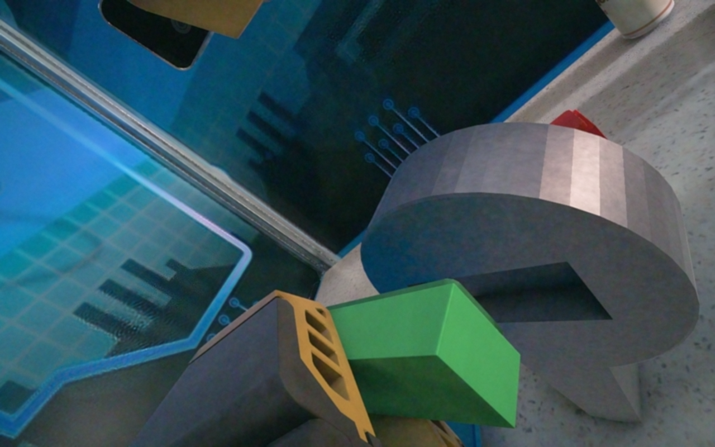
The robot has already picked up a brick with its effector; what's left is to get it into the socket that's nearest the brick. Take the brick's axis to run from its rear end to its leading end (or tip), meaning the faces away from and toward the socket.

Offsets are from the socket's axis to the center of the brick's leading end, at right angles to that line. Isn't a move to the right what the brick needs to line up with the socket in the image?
Yes

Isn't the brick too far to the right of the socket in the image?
No

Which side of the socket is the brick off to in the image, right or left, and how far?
Left, 29 mm

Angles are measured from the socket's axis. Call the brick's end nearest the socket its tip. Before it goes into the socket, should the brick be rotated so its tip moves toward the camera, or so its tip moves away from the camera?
It should be rotated so its tip moves toward the camera.

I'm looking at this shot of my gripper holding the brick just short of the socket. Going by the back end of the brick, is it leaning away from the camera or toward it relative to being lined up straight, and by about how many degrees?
Toward the camera, 6°

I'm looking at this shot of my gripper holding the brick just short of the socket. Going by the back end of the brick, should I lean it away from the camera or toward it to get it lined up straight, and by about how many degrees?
Away from the camera, 6°

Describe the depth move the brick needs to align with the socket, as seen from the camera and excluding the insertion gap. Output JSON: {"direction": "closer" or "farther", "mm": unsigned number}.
{"direction": "farther", "mm": 16}

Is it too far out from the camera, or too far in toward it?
Too far in toward the camera, 16 mm.

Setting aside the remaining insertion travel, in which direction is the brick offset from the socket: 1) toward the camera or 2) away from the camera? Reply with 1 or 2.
1
